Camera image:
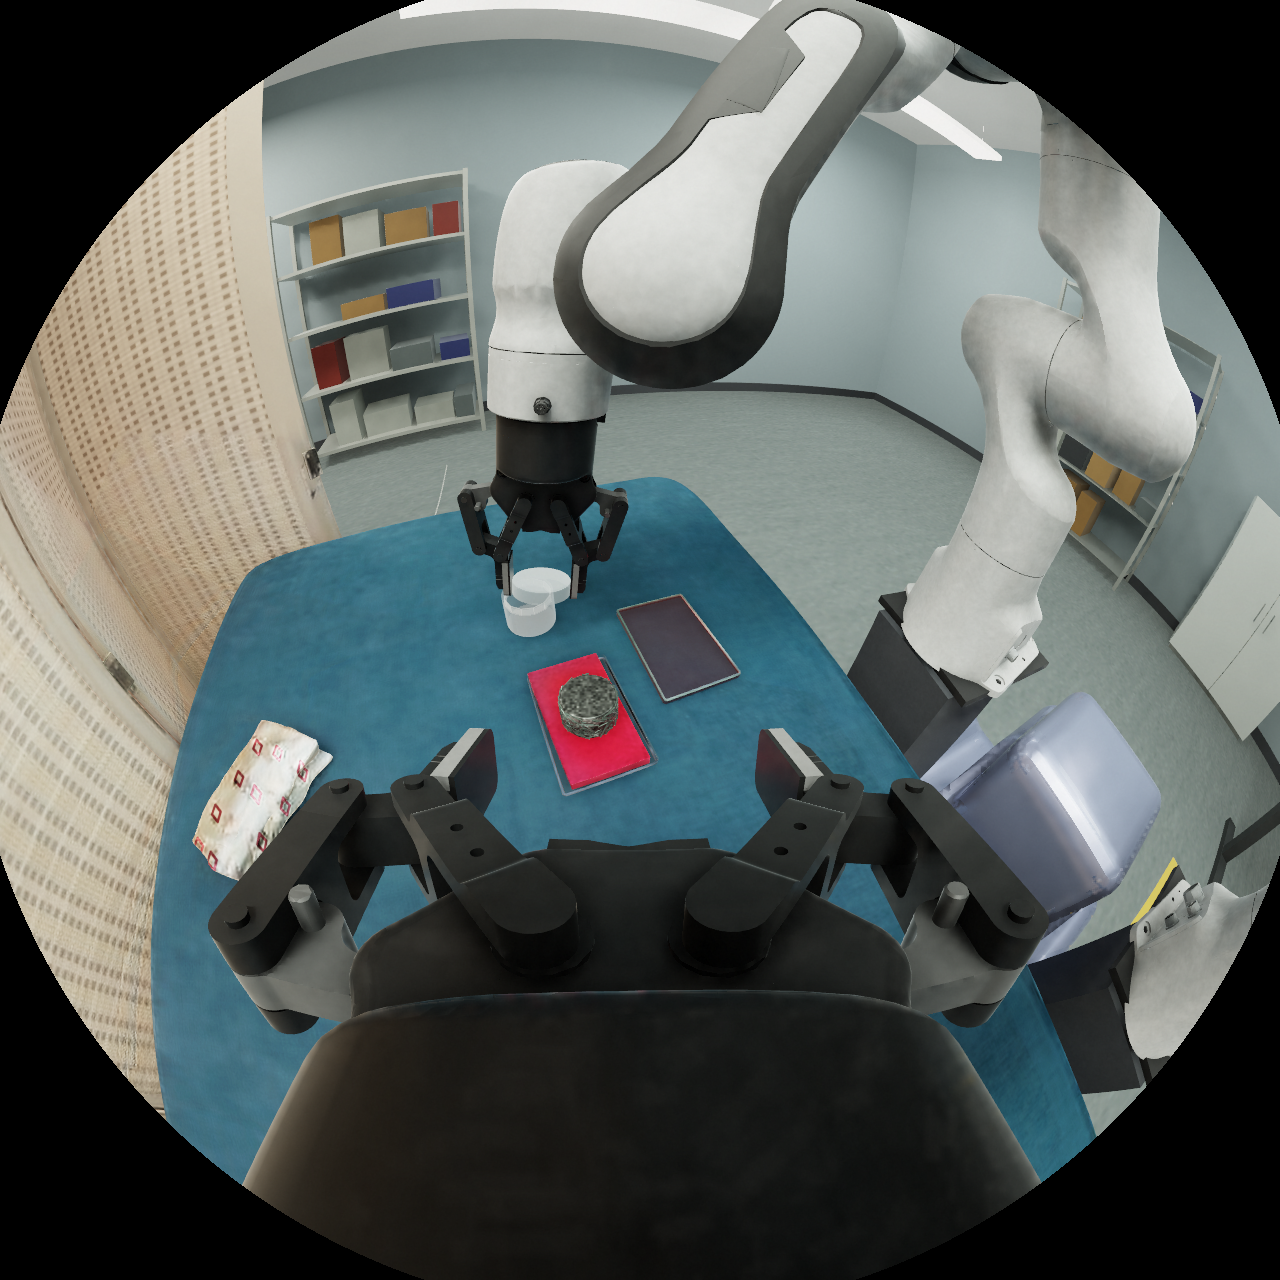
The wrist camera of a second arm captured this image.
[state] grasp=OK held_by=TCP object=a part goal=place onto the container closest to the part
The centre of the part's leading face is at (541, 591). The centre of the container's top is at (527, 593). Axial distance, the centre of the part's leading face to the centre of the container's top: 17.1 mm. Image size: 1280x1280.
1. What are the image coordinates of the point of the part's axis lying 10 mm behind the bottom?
(541, 581)
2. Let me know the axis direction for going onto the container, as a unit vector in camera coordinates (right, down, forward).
[-0.03, 0.70, 0.72]
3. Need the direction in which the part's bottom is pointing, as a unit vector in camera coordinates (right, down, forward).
[-0.12, 0.84, 0.53]
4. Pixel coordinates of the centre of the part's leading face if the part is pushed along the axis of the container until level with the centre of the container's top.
(543, 605)
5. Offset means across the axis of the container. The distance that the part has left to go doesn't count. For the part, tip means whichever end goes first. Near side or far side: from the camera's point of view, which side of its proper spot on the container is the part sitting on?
Near side
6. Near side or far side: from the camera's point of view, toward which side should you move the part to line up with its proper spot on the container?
Far side
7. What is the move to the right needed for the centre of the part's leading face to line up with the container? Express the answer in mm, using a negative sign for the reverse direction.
-13.5
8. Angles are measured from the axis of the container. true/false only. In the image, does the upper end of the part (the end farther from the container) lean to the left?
false
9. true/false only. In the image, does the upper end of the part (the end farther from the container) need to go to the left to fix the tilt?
true
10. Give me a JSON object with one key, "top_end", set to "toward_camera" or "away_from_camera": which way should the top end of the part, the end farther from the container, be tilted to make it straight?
{"top_end": "toward_camera"}
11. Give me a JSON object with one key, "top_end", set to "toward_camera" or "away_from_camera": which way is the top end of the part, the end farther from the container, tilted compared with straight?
{"top_end": "away_from_camera"}
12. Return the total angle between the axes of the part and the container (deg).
14.2
